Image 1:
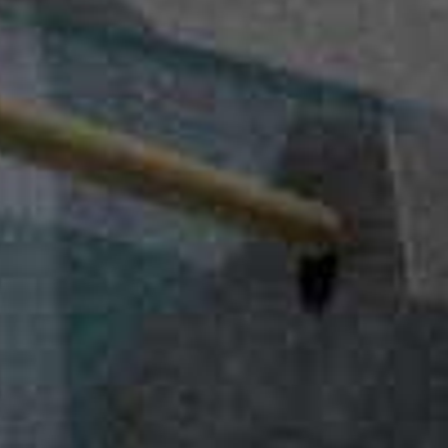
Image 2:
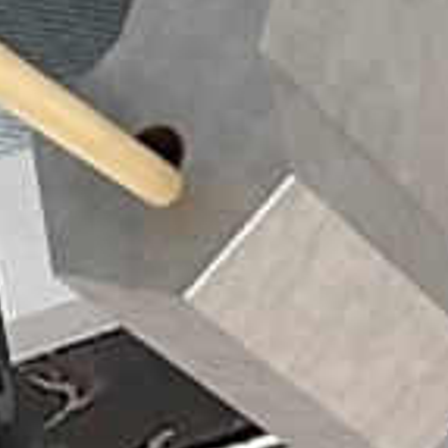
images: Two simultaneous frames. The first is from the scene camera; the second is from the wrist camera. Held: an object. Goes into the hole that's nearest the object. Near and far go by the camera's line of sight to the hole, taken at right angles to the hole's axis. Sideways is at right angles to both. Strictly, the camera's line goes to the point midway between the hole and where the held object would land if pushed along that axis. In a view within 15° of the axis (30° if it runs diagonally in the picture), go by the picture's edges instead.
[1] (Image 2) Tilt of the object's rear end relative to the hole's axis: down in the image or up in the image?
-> down
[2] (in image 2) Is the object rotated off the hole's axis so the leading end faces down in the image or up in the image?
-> up
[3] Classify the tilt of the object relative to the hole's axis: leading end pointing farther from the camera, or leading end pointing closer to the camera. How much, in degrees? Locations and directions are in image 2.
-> 11° farther
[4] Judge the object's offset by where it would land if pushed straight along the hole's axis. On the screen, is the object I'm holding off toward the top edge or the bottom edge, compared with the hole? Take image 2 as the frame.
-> bottom
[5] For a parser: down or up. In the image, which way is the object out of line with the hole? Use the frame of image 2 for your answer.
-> down
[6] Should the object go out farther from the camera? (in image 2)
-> Yes
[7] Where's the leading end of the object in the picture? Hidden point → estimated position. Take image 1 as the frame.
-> [326, 235]
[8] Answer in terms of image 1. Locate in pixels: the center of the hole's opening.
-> [316, 273]
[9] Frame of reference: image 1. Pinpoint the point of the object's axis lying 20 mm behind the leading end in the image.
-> [141, 171]
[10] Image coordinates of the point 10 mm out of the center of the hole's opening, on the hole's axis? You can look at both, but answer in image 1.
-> [222, 264]
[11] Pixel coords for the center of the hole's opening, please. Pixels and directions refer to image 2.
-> [154, 156]
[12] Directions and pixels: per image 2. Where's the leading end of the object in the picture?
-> [162, 185]
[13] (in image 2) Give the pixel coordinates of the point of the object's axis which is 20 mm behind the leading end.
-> [90, 136]
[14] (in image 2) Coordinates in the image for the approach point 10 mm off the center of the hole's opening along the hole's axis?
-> [110, 119]
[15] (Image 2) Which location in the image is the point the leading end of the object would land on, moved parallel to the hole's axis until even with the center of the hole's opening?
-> [164, 187]
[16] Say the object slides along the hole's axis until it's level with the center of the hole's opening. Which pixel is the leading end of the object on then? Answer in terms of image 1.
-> [330, 235]
